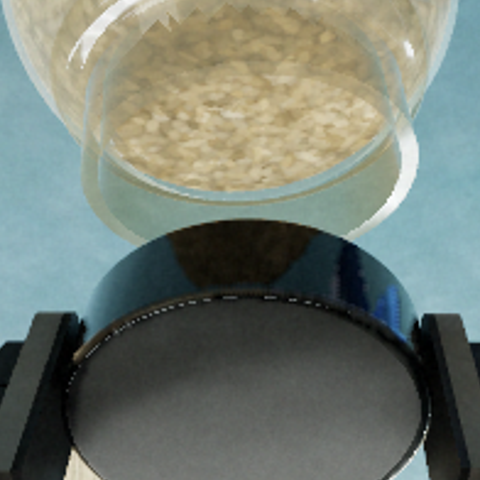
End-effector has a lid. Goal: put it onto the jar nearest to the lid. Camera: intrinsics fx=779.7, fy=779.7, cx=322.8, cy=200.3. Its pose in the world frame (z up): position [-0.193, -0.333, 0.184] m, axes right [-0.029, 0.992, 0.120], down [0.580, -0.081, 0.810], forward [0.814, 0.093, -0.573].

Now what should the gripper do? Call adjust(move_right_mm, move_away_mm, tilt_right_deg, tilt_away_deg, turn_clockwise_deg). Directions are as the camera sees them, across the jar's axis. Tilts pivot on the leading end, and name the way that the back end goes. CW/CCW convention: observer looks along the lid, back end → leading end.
adjust(2.7, -28.1, 5, 18, 0)

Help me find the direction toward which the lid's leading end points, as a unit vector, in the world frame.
[0.31, 0.08, -0.95]

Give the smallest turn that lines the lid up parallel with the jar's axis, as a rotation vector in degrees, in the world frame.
[-5, 18, 0]

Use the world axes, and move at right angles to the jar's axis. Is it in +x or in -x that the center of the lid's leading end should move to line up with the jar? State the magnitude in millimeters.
28.0 mm -x

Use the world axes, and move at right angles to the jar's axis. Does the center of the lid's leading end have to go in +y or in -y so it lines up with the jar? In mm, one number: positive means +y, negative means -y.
2.8

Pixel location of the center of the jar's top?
x=253, y=181

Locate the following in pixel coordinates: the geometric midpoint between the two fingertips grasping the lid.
x=252, y=347

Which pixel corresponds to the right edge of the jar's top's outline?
x=418, y=169

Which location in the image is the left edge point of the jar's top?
x=82, y=194

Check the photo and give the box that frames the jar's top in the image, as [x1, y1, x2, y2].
[82, 62, 418, 267]

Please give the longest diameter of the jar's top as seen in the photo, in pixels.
336

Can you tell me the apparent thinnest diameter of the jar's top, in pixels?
205

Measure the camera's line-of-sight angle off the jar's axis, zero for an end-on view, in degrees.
53.0

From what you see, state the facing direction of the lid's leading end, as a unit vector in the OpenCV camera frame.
[-0.04, -0.60, 0.80]

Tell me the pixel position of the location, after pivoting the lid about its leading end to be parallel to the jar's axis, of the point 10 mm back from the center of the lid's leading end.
x=256, y=396

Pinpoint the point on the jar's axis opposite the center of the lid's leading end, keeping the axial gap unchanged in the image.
x=262, y=275

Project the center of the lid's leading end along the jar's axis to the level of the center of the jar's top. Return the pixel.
x=246, y=261
